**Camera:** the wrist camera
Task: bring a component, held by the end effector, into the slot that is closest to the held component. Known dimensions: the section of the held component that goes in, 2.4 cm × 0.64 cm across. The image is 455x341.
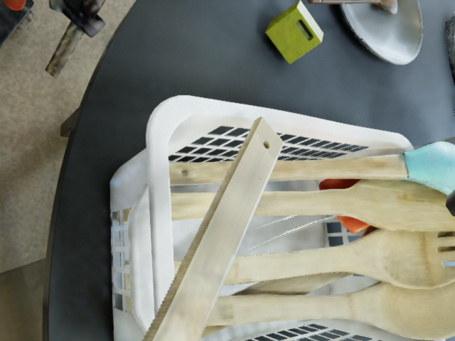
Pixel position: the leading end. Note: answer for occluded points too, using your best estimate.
[270, 131]
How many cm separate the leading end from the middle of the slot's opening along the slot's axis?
Hard to tell from this far: roughly 18.00 to 22.80 cm. A closer look would settle it.
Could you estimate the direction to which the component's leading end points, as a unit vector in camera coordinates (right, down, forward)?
[0.33, -0.55, 0.77]
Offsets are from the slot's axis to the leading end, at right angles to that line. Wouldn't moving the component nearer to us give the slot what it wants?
No
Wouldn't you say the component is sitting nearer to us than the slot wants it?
Yes
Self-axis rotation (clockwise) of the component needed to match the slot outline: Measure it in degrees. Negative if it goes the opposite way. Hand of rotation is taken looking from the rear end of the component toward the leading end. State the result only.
1.3
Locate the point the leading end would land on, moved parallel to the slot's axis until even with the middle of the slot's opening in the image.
[305, 27]
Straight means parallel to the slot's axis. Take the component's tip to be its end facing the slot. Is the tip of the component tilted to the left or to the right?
The tip is tilted to the right.
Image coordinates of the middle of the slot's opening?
[304, 30]
